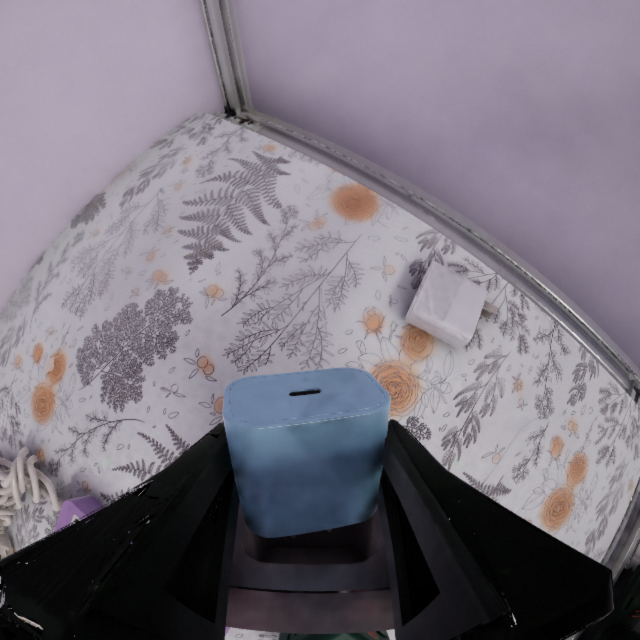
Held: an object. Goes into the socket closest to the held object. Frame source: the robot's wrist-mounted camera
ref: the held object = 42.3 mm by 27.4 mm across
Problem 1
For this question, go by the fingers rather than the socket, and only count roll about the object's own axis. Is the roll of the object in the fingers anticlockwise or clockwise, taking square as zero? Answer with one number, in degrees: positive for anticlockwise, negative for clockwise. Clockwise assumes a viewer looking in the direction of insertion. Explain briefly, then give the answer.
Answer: Across its leading end, its midline runs from x=290, y=532 to x=329, y=525
Square in the fingers, that would run from x=290, y=528 to x=330, y=529
So it's rolled about 13° anticlockwise
So: 13
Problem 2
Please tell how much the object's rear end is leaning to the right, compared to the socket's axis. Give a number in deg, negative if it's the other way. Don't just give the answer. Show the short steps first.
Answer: Leading end at x=310, y=529
50 mm back along its center line: x=305, y=416
If it were straight, that would be at x=305, y=407
The difference has a component of 0.3 px to the right
At about 3.63 px/mm, that's 0.3 / 3.63 = 0.1 mm
Its rear end leans asin(0.1 / 50) = 0° that way
So: 0
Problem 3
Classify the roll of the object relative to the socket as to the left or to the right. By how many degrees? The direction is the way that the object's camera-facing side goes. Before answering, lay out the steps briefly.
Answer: Across its leading end, its midline runs from x=290, y=532 to x=329, y=525
Matched to the socket, that would run from x=290, y=528 to x=330, y=529
So it's rolled about 14° to the right
So: 14° right
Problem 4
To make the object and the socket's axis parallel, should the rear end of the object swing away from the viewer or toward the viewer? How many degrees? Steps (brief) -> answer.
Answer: If it were straight, the object would be seen about 43° from end-on
It's seen about 37° from end-on
Its rear end leans 43 - 37 = 6° toward the viewer, so its leading end points away from the viewer
So: 6° away
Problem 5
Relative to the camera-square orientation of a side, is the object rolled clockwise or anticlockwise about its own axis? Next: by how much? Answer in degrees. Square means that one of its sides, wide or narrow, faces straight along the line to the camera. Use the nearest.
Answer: 10° anticlockwise
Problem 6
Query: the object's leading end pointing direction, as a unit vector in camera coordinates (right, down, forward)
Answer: [0.01, 0.97, 0.26]
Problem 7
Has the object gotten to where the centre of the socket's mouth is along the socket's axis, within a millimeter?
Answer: Yes
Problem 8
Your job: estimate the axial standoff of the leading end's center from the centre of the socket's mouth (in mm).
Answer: 0.6
